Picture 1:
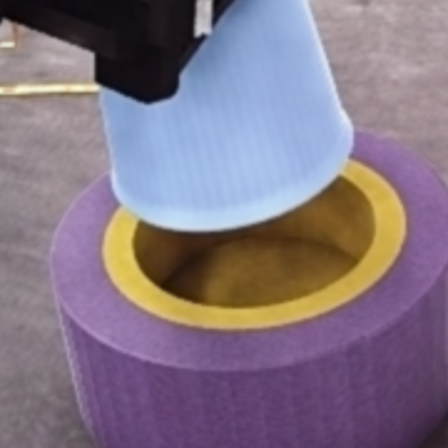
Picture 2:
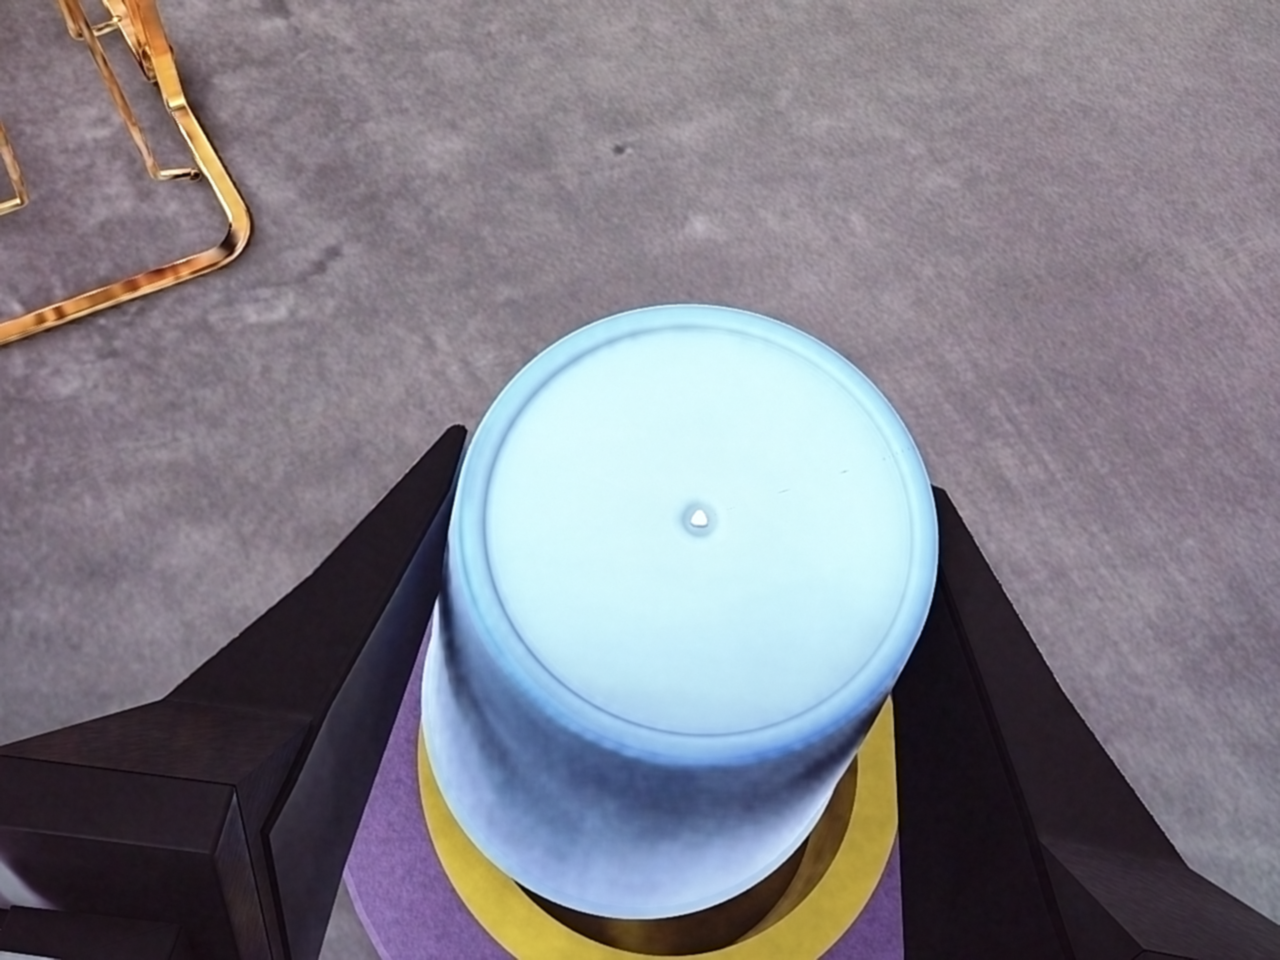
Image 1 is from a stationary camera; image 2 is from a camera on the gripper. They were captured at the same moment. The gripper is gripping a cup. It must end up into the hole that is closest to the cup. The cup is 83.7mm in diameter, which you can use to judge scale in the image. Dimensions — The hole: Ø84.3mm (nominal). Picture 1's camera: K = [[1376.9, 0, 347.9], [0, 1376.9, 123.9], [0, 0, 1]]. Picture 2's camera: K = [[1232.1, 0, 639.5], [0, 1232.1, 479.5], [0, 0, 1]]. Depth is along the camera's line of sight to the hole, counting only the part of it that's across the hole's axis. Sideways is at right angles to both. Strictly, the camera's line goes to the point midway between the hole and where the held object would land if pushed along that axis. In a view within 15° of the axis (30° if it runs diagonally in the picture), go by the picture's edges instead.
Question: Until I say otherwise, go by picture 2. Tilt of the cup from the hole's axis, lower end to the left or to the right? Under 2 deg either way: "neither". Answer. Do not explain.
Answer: neither

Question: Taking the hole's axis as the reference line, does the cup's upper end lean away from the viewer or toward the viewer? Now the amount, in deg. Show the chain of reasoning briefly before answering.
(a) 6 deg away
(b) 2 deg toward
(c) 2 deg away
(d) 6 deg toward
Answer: Lower end at (638, 692)
50 mm back along its center line: (659, 633)
If it were straight, that would be at (679, 610)
The difference has a component of 29.6 px toward the viewer
At about 5.93 px/mm, that's 29.6 / 5.93 = 5.0 mm
Its upper end leans asin(5.0 / 50) = 6° that way, so its lower end points away from the viewer
So: d

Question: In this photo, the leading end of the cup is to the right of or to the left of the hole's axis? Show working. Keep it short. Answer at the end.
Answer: Lower end at (638, 692), hole at (666, 745)
Gap along the axis ≈ 25.1 mm
Pushed straight in, it lands at (622, 723)
Its miss has a component of 49.0 px to the left
Scale that way ≈ 4.7 px/mm
Offset = 49.0 / 4.7 = 10.4 mm
So: left

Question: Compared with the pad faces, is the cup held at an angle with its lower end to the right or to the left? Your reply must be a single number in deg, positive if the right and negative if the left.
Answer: 1

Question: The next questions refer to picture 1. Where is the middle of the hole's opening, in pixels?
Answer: (254, 228)

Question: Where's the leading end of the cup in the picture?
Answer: (232, 155)

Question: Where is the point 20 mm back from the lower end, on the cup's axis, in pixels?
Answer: (220, 106)

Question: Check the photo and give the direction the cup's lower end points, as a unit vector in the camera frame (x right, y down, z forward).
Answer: [0.16, 0.82, 0.55]

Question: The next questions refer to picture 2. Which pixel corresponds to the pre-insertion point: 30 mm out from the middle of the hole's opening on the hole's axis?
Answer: (690, 710)

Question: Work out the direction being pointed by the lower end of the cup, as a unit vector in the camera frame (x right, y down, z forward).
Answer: [-0.07, 0.35, 0.93]

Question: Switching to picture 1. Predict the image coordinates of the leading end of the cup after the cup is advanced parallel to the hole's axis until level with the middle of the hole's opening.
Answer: (240, 214)
